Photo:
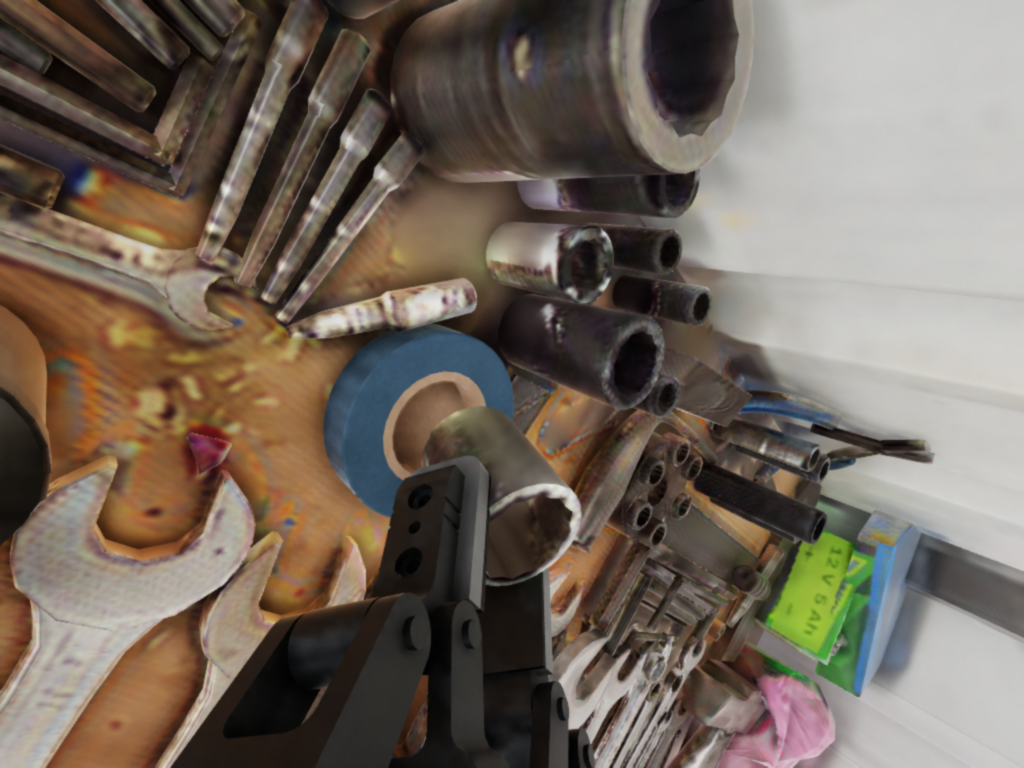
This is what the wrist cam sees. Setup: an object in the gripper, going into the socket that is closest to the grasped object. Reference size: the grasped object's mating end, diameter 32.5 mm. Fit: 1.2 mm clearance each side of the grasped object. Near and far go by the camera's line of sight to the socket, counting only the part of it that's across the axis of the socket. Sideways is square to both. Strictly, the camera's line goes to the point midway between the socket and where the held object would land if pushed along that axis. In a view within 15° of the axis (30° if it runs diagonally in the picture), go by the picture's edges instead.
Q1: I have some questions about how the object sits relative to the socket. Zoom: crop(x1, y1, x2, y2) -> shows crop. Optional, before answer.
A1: crop(300, 230, 640, 570)
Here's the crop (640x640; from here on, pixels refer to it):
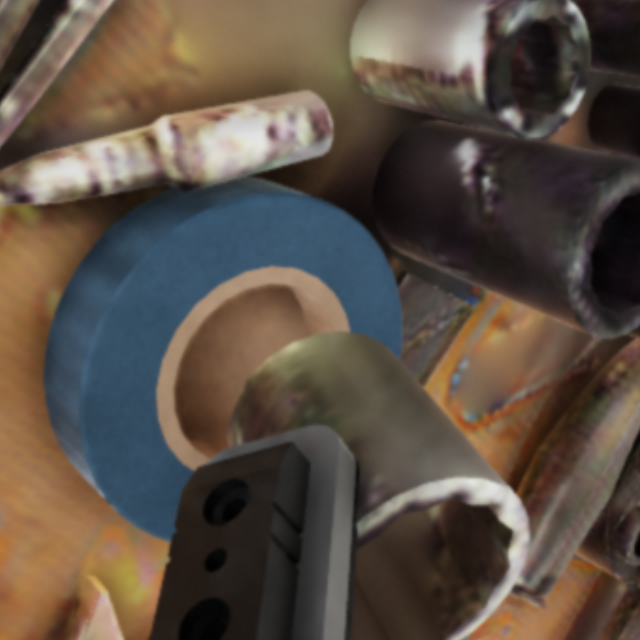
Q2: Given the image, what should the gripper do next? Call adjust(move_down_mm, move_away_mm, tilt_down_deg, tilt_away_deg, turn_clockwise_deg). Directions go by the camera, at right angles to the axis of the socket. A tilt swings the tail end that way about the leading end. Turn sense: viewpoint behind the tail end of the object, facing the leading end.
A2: adjust(-0.1, 0.6, -17, 4, 0)
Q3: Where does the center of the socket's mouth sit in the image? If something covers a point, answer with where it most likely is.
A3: x=260, y=375
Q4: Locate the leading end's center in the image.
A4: x=319, y=413
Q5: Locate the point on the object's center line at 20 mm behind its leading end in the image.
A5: x=366, y=488
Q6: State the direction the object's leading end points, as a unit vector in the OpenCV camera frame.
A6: [-0.42, -0.47, 0.78]
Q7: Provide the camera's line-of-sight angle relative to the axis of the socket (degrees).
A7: 39
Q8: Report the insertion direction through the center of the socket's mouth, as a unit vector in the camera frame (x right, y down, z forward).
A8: [-0.63, -0.28, 0.72]
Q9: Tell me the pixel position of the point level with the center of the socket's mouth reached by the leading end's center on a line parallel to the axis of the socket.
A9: x=258, y=374
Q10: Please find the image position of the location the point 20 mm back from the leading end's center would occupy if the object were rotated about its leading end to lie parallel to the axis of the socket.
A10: x=394, y=461
